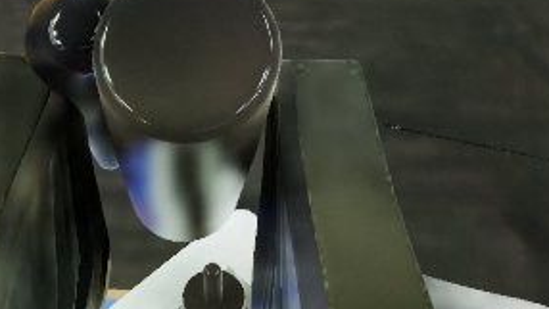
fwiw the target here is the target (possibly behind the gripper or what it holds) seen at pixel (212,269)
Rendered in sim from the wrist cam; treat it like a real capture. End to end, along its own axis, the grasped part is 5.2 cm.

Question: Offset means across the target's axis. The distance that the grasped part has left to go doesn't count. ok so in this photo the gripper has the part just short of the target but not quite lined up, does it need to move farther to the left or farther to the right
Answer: farther to the right
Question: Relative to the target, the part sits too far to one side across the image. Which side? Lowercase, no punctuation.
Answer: left
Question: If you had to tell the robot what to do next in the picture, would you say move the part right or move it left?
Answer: I'd say move it right.
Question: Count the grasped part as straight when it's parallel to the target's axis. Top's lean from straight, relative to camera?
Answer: 13° toward the camera.
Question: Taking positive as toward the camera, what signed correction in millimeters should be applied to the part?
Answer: +1.7 mm
